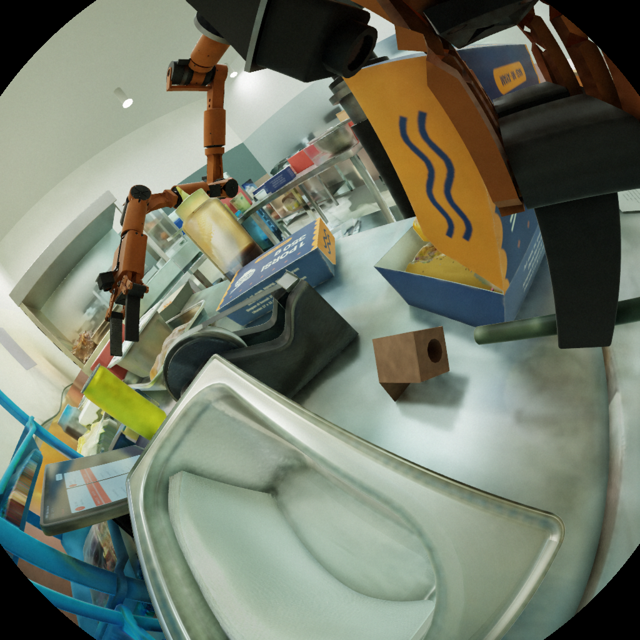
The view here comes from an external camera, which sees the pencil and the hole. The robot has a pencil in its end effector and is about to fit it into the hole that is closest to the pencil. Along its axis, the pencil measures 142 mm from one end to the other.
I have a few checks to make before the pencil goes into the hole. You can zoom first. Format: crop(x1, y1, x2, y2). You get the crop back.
crop(380, 280, 580, 480)
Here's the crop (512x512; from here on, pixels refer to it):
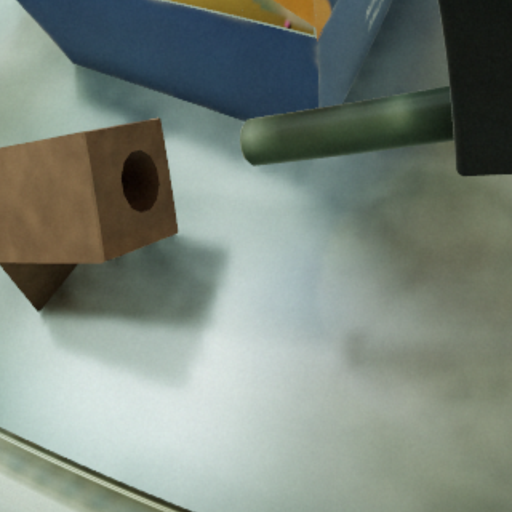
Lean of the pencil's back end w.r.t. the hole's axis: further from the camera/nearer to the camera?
Further
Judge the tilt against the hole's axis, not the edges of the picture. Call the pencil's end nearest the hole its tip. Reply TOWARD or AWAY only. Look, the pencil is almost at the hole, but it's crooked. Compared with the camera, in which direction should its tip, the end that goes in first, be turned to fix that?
AWAY
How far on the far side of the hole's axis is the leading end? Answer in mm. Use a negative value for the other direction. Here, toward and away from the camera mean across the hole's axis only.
-6
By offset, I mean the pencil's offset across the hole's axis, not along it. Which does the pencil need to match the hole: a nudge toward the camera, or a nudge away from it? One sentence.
It needs a nudge away from the camera.
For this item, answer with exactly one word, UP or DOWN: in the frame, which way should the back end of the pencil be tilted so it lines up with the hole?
UP
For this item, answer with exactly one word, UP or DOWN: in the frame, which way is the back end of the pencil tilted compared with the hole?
DOWN
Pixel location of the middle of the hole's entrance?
(140, 181)
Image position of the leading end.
(247, 142)
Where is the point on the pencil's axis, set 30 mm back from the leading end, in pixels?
(409, 119)
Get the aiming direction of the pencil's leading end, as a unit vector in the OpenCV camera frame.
[-0.53, 0.15, 0.83]
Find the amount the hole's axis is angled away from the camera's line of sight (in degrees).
53 degrees
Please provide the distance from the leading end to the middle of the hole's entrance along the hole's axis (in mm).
30 mm
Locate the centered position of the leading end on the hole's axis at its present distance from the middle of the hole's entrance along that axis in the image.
(264, 164)
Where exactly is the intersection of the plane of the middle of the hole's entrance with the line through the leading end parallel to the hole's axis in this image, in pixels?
(121, 162)
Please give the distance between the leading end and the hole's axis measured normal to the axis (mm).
7 mm
